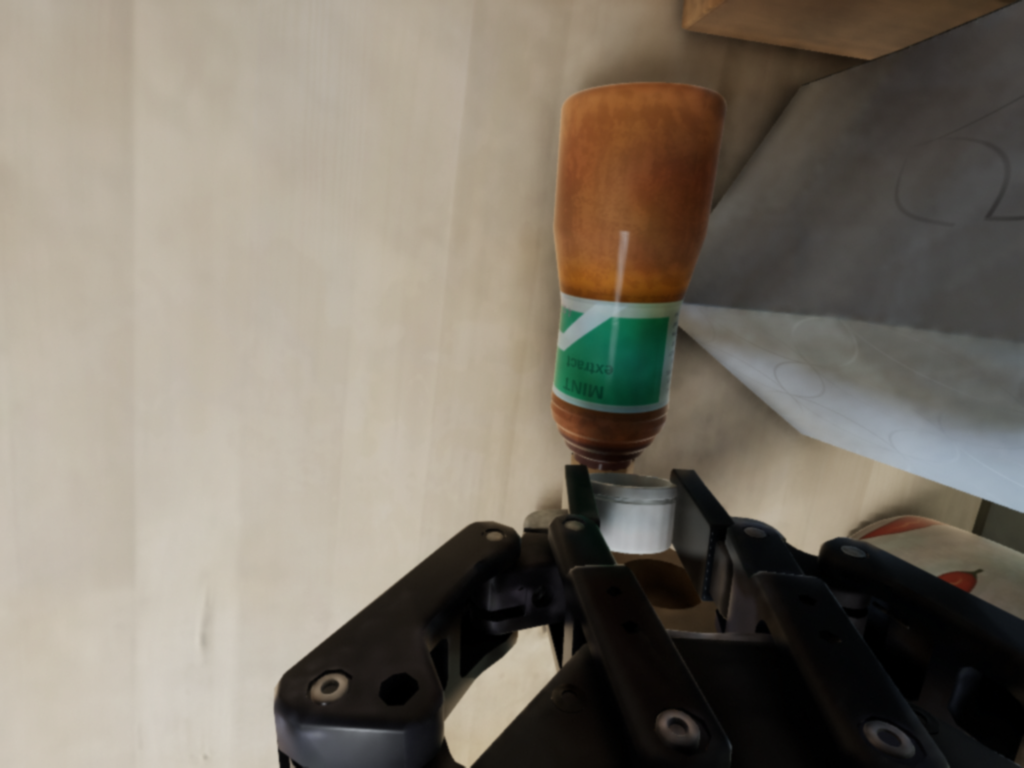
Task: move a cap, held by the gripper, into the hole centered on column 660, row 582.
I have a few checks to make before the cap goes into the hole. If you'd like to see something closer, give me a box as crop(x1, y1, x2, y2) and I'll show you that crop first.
crop(380, 428, 720, 768)
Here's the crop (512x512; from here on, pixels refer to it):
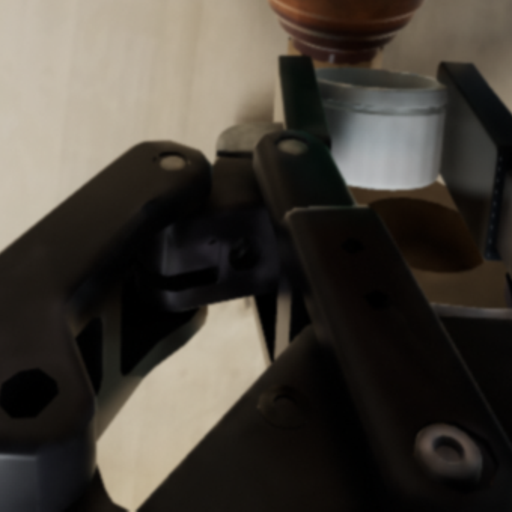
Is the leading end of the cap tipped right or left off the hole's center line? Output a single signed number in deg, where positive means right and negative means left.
4
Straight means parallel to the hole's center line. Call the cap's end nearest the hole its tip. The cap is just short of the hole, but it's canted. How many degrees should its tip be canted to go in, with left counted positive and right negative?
+4°
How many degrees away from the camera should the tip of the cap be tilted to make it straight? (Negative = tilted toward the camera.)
13°
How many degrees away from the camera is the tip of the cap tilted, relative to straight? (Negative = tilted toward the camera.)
-13°
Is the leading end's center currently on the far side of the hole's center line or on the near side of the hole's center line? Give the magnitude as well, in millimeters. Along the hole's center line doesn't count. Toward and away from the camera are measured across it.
Near side, 19.9 mm
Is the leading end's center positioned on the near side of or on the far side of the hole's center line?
Near side
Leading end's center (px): (369, 172)
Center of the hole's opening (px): (421, 232)
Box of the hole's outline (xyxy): [356, 197, 490, 273]
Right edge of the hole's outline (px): (490, 246)
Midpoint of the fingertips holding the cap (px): (368, 101)
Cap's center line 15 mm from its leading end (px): (372, 100)
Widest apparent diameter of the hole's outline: 138 px
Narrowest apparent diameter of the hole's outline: 69 px
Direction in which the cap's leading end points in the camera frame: [-0.05, 1.00, -0.03]
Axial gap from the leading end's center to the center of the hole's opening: 22.7 mm
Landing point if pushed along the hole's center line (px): (358, 269)
